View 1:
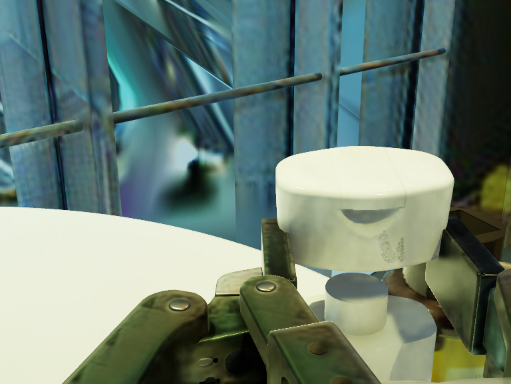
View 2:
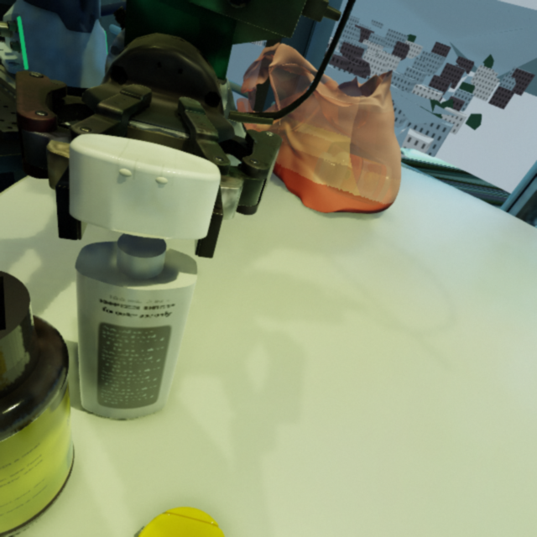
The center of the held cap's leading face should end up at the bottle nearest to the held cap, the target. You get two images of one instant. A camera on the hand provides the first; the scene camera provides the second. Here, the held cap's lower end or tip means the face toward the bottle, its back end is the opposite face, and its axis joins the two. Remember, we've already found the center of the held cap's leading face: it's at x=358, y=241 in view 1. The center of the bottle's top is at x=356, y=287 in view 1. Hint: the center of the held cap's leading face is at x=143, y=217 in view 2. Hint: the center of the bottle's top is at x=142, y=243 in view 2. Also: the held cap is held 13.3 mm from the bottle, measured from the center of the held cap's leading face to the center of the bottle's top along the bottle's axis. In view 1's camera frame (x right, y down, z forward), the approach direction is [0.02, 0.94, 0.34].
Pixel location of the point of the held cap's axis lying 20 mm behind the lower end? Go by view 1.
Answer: x=362, y=178
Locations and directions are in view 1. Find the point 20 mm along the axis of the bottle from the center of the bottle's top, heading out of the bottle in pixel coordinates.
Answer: x=359, y=223
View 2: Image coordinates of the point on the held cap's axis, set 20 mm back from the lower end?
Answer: x=150, y=163
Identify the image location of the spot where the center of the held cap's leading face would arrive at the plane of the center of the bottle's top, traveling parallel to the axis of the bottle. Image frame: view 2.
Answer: x=140, y=247
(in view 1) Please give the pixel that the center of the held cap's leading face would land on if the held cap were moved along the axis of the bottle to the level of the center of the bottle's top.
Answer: x=356, y=282
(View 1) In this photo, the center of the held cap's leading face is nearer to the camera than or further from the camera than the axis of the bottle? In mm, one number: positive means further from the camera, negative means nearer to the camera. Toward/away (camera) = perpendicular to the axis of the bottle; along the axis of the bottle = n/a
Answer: 2.7
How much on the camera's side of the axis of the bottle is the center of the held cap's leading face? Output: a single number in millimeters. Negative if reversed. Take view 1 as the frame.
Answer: -2.7
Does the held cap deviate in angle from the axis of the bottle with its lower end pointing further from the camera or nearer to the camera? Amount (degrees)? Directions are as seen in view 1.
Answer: Further, 8.4 deg
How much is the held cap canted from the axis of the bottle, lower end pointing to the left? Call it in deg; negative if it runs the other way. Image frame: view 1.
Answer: 1.1
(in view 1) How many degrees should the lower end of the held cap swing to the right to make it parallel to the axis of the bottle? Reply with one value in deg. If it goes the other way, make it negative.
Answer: 1.1
